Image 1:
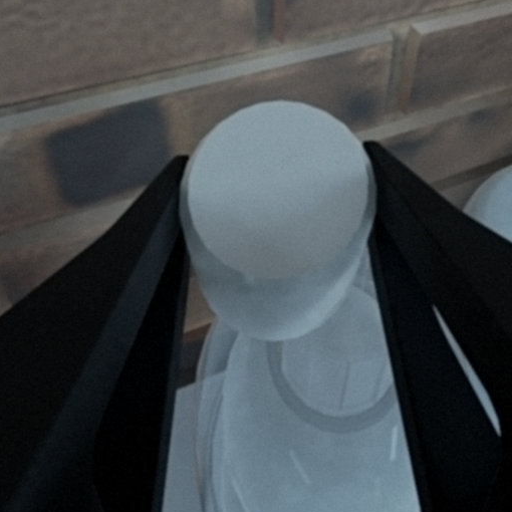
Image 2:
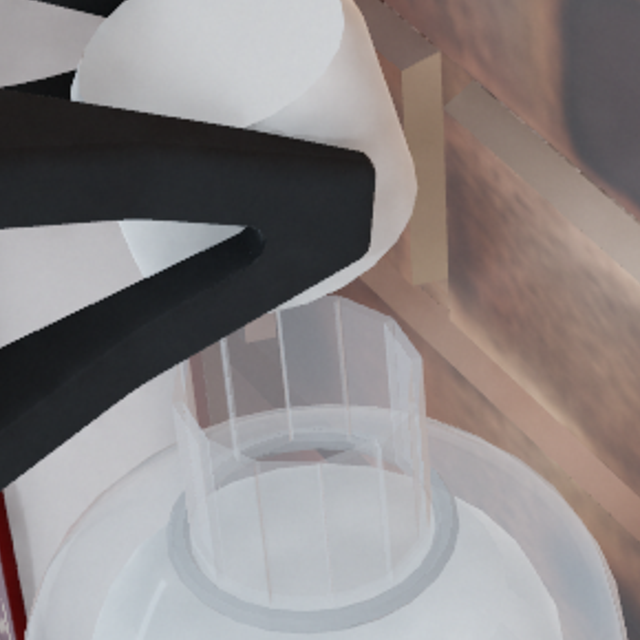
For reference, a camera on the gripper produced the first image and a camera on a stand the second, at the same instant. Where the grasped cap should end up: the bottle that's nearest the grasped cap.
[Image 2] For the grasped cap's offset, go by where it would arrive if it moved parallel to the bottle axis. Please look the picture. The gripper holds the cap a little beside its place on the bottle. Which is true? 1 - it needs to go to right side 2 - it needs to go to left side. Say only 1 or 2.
1

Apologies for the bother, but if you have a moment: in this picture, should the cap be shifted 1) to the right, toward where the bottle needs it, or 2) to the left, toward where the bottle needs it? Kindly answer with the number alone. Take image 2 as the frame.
1

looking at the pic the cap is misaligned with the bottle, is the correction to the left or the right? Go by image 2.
to the right

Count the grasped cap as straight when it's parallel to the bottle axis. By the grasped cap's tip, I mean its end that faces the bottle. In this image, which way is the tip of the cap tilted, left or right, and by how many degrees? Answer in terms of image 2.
Right, 12 degrees

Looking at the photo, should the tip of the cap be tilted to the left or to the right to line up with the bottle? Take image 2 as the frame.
To the left.

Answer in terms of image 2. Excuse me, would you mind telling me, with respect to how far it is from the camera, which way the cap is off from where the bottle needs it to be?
Too far from the camera

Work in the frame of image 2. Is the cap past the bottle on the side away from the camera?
Yes

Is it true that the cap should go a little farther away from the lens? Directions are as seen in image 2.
No
